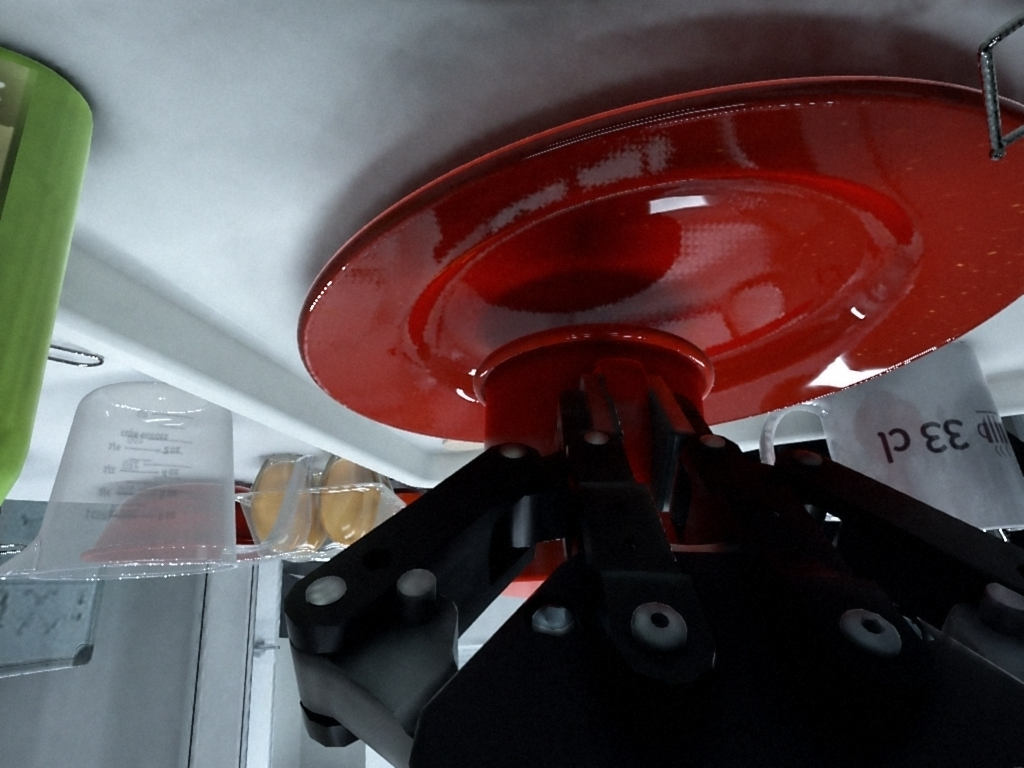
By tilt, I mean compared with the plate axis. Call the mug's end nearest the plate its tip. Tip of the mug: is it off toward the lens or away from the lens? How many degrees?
Away from the lens, 6°

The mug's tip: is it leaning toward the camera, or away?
away

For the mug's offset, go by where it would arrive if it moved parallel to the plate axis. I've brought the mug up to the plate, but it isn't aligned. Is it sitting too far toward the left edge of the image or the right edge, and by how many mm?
The left edge, 26 mm

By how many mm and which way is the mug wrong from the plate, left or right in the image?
26 mm left

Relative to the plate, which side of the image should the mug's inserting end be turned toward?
Left
